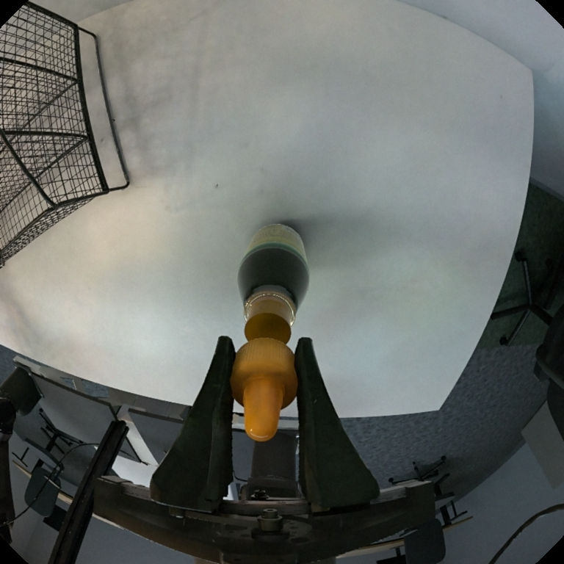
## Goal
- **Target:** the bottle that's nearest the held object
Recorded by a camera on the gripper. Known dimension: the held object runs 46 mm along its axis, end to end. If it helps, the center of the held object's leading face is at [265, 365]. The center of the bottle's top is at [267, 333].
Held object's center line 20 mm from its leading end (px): [263, 390]
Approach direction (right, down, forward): [0.01, -0.41, 0.91]
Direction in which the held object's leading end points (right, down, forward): [-0.02, -0.26, 0.97]
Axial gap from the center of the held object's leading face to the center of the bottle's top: 18.7 mm
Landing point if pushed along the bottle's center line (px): [267, 342]
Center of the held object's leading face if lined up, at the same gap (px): [265, 355]
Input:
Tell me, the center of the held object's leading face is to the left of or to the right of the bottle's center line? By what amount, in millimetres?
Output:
0.5 mm right
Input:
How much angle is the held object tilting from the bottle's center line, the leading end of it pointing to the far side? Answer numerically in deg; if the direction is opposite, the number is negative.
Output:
10
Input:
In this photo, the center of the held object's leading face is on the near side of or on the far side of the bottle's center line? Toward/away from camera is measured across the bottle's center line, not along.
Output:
Far side
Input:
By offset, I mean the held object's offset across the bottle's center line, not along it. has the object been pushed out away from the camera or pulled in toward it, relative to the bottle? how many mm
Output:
pushed out away from the camera, 6.1 mm
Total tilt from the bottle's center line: 10 degrees
